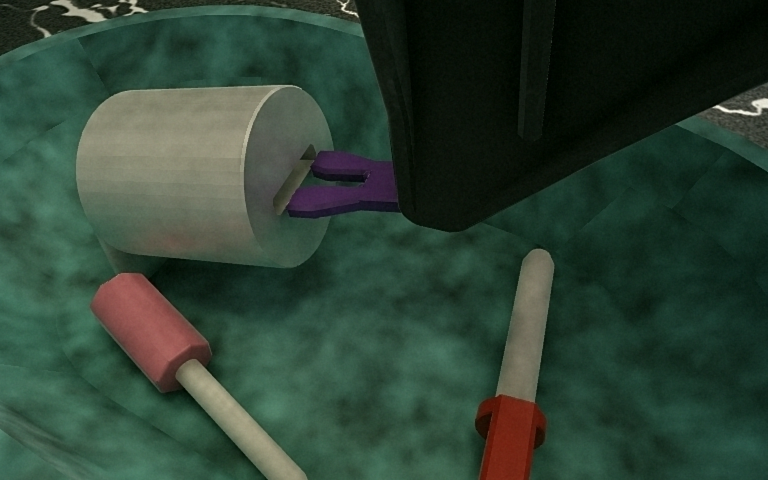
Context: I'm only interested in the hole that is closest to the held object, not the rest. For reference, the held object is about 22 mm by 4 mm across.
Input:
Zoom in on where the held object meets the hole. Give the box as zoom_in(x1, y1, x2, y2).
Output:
zoom_in(210, 130, 400, 320)
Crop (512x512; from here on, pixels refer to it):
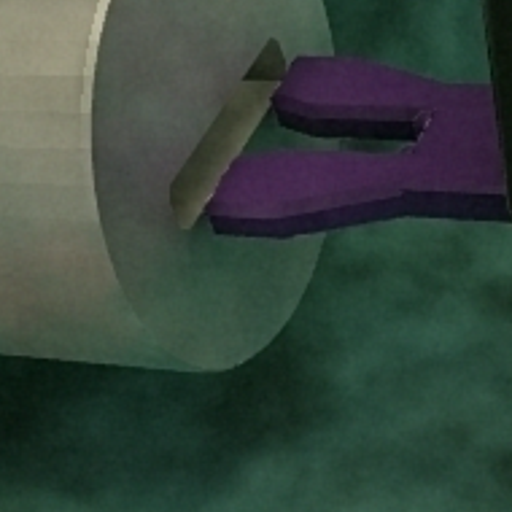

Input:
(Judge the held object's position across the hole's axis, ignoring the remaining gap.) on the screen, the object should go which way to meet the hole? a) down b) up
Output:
b

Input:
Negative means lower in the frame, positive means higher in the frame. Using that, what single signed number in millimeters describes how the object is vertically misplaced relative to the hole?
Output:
-1 mm

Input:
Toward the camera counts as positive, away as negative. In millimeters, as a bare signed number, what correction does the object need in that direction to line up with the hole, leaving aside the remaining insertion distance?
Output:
3

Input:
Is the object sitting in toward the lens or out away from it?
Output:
out

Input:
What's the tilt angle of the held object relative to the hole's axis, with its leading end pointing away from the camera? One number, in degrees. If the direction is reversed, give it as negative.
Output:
-1
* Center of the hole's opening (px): [231, 129]
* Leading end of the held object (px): [252, 141]
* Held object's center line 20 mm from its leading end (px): [462, 150]
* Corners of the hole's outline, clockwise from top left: [274, 30], [290, 74], [184, 237], [165, 192]
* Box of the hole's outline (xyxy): [165, 30, 290, 237]
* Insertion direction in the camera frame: [-0.93, -0.06, 0.37]
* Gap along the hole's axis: 1 mm
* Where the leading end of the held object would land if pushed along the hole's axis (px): [247, 141]
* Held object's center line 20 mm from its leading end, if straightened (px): [461, 148]
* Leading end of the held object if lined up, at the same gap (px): [236, 130]
